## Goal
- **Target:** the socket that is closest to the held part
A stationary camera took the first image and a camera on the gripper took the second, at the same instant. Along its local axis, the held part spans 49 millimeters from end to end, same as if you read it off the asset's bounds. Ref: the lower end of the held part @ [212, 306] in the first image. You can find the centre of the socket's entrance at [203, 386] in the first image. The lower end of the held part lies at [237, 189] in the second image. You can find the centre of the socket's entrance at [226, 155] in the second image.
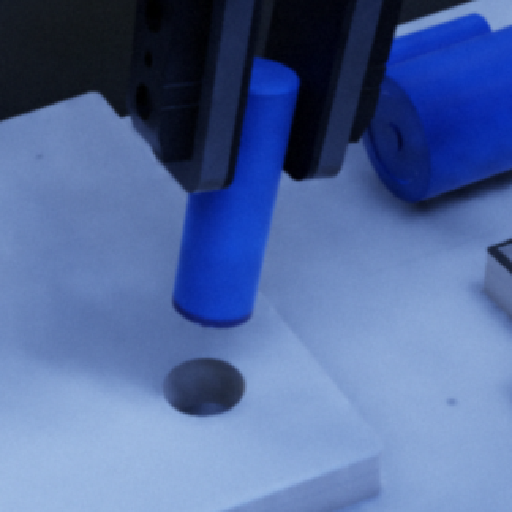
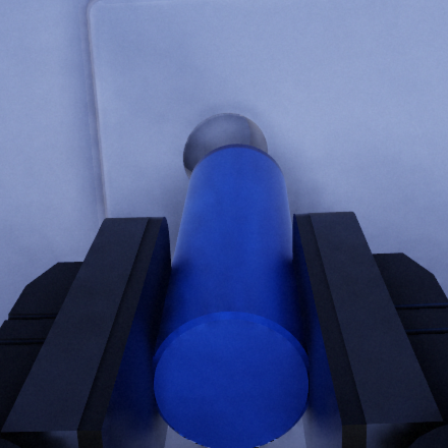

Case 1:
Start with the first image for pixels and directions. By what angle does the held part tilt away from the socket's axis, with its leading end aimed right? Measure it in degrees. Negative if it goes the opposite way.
-12

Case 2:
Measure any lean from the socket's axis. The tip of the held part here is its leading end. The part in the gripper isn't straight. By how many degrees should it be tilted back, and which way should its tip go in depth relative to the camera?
9°, tip away from the camera

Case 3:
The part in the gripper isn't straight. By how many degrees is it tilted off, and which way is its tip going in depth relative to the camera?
9°, tip toward the camera

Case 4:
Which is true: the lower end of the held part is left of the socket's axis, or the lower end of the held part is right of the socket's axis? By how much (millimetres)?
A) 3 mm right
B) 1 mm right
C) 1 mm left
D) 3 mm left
A

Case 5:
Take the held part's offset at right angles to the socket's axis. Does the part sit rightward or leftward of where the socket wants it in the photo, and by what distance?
Rightward, 3 mm

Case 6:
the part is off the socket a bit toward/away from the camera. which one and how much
away, 1 mm

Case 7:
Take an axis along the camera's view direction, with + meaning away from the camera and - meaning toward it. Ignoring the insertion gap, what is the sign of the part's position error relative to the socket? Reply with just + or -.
+
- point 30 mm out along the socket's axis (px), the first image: [194, 277]
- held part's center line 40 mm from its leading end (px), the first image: [245, 121]
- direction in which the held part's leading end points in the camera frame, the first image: [-0.04, 0.83, 0.56]
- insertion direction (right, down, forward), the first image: [0.18, 0.74, 0.65]
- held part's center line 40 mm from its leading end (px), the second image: [234, 329]
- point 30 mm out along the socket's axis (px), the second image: [268, 207]
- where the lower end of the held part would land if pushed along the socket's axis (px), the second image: [211, 154]
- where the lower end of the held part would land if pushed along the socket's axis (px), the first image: [217, 383]
